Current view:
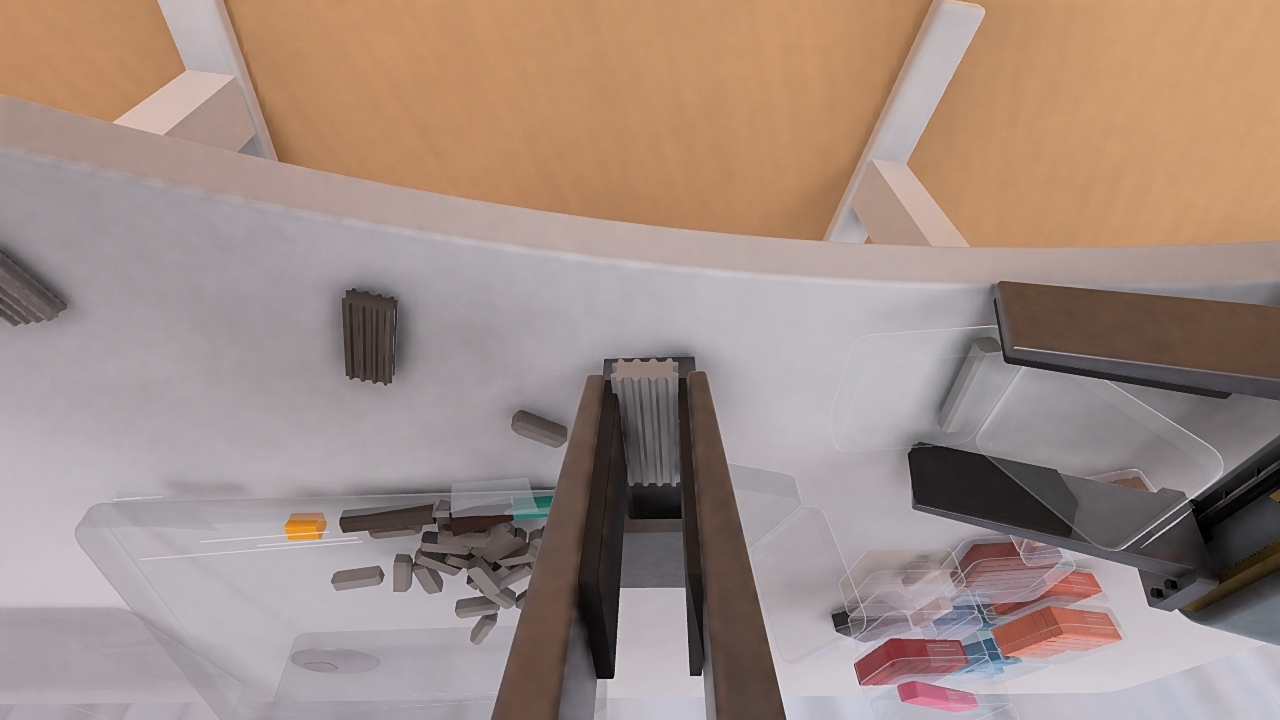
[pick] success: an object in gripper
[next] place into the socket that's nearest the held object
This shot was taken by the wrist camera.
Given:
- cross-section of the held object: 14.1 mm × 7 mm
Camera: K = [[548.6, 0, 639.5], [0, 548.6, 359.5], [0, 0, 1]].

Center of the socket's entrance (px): [656, 502]
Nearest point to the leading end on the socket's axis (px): [654, 474]
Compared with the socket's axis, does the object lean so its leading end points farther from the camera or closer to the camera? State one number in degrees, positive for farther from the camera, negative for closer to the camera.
-6.2
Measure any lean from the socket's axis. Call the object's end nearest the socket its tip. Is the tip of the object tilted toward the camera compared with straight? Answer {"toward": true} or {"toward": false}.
{"toward": true}
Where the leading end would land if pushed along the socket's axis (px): [654, 502]
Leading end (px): [652, 474]
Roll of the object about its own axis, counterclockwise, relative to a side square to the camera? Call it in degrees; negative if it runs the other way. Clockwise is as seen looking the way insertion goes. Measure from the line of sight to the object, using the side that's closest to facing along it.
-5.9
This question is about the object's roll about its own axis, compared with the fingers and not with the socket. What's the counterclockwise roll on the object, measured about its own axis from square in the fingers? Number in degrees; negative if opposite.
-2.4
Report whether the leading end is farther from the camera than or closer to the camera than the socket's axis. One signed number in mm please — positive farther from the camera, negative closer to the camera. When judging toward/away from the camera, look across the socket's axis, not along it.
0.0
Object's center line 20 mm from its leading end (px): [648, 421]
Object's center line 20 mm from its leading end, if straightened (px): [649, 428]
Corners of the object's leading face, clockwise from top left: [626, 463], [680, 464], [680, 486], [624, 485]
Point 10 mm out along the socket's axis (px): [655, 483]
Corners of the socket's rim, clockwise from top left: [625, 486], [687, 485], [688, 518], [624, 519]
